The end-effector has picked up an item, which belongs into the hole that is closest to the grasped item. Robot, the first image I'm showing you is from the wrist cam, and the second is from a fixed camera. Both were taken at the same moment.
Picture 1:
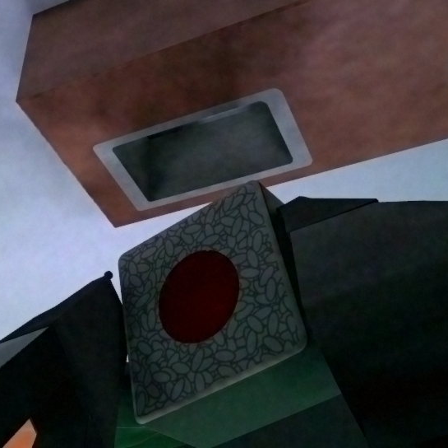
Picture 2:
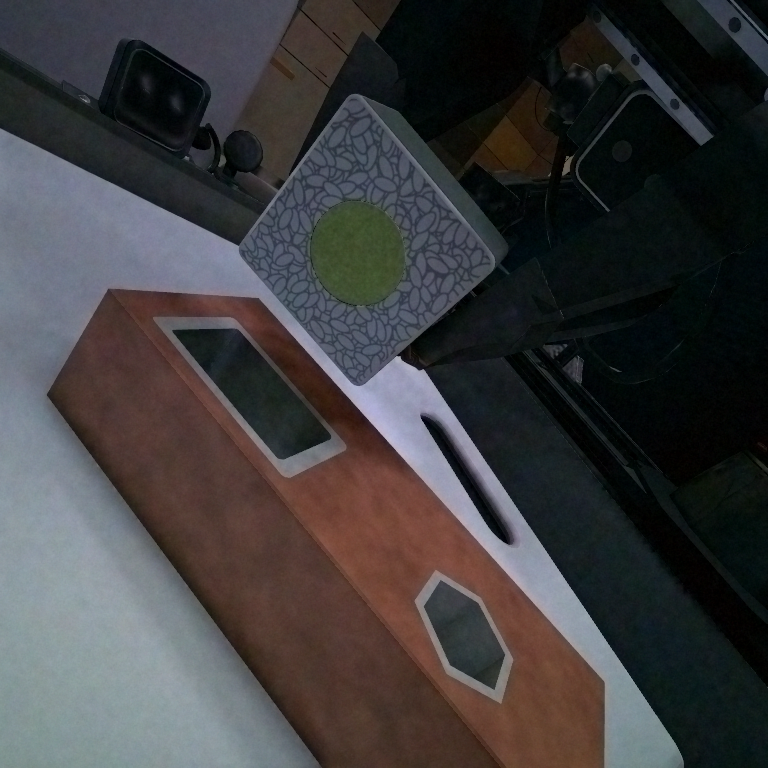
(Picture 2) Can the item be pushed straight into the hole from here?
Not yet. Swing the item's back end 5 degrees left and 8 degrees away from the camera, pivoting on its leading end. Turn it 13 degrees clockwise, as seen from its back end. Then push it straight in.
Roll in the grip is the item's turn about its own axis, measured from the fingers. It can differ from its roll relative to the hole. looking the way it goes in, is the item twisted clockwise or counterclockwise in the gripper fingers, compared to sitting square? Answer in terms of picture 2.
counterclockwise
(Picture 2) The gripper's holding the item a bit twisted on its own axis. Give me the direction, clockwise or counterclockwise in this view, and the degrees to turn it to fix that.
Clockwise, 11°
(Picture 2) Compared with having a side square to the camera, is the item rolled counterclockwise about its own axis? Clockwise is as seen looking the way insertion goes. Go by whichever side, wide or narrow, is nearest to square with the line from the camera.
No
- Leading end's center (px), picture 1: (208, 236)
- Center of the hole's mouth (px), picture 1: (202, 155)
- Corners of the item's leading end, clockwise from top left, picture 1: (114, 255), (255, 174), (302, 216), (168, 288)
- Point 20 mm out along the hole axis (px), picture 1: (206, 221)
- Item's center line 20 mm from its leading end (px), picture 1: (230, 318)
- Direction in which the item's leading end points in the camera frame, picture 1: [-0.12, -0.70, 0.70]
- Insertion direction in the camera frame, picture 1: [0.05, -0.70, 0.71]
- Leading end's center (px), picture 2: (317, 310)
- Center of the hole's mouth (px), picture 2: (256, 386)
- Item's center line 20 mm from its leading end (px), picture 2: (380, 246)
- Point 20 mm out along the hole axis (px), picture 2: (306, 324)
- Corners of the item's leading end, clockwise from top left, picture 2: (233, 251), (283, 241), (387, 360), (356, 390)
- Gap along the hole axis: 24.1 mm
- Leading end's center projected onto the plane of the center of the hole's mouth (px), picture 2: (256, 387)
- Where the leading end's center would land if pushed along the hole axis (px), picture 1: (202, 154)
